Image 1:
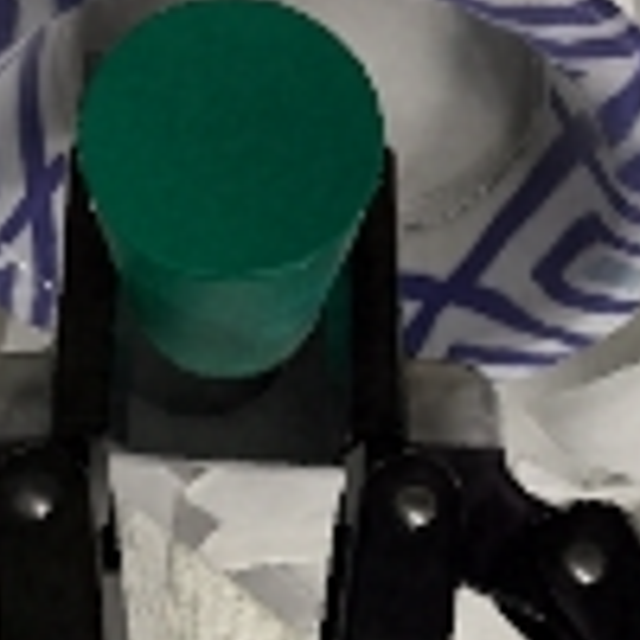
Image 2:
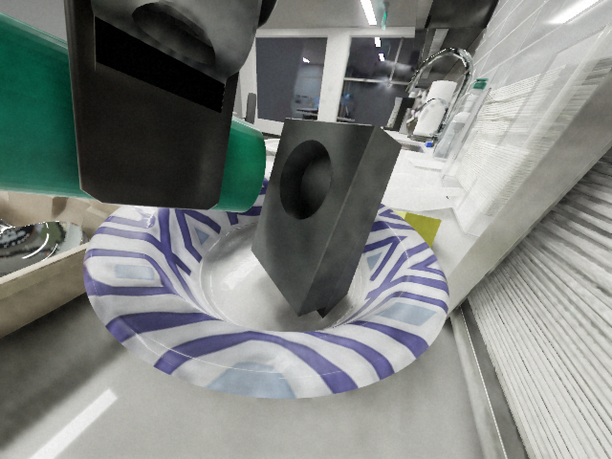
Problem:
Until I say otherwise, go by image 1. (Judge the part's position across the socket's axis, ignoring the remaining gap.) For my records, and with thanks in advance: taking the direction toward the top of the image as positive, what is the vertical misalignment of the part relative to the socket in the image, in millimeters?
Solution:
+2 mm
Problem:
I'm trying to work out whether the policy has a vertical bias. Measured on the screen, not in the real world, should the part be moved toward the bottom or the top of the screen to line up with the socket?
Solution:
Bottom
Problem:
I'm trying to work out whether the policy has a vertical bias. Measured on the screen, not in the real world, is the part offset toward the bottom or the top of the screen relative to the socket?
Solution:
Top
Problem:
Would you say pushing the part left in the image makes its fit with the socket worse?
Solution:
No
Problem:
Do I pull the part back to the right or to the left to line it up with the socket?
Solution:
left
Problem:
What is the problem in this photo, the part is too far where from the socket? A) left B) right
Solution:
B
